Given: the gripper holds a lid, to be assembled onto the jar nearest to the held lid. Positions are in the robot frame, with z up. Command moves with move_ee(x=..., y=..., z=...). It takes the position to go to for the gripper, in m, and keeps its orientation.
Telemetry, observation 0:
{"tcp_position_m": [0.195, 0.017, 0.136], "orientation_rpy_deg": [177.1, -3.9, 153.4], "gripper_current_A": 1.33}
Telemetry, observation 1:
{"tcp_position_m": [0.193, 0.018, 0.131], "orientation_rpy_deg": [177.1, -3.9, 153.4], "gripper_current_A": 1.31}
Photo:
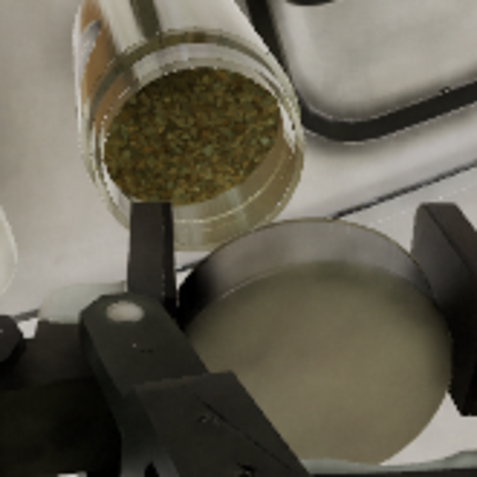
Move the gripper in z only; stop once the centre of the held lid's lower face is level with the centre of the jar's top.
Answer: move_ee(x=0.193, y=0.018, z=0.097)
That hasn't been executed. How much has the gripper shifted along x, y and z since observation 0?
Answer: [-0.002, 0.001, -0.005]
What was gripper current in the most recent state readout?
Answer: 1.31 A
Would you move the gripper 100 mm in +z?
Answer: move_ee(x=0.193, y=0.018, z=0.231)
